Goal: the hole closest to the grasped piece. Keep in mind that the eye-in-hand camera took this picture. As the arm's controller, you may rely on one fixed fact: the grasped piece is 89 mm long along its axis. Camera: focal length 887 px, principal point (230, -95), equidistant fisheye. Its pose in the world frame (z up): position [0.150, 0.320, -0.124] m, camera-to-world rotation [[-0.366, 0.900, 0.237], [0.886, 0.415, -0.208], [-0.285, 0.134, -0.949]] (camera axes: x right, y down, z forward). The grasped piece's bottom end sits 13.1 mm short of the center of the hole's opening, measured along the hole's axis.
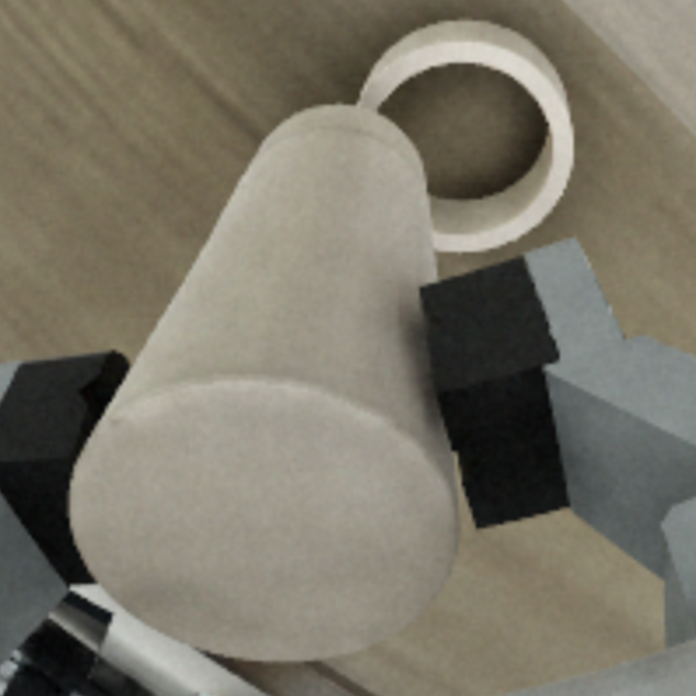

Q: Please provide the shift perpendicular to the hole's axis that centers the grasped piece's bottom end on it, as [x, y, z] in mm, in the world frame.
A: [-10.2, 16.9, 0.0]
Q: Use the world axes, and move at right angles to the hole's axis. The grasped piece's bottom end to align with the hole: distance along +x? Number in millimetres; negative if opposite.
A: -10.2
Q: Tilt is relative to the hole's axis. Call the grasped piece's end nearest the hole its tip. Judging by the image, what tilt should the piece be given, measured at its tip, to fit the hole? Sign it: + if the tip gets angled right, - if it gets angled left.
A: 5°
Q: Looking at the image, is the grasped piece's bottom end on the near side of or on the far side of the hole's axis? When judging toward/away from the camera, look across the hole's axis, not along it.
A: far side
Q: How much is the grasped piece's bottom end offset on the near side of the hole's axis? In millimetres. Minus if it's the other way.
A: -6.3
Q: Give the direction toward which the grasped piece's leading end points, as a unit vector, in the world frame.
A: [0.18, -0.05, -0.98]
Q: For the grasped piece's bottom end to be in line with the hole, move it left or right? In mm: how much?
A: right, 18.7 mm
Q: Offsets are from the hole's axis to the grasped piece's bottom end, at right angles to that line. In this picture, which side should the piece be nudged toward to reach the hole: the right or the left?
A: It should be nudged toward the right.
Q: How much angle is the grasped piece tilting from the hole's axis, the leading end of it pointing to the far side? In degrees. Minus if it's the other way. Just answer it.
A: 10
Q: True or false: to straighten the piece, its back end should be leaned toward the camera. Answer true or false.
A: false
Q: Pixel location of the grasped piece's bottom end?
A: (336, 190)
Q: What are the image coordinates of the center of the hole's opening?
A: (460, 152)
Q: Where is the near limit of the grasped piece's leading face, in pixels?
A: (356, 105)
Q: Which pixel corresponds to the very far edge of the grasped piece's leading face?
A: (316, 269)
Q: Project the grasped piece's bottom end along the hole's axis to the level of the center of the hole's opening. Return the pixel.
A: (349, 158)
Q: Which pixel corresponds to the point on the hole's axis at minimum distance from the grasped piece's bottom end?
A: (456, 184)
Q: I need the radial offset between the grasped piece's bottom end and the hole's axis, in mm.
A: 19.7 mm
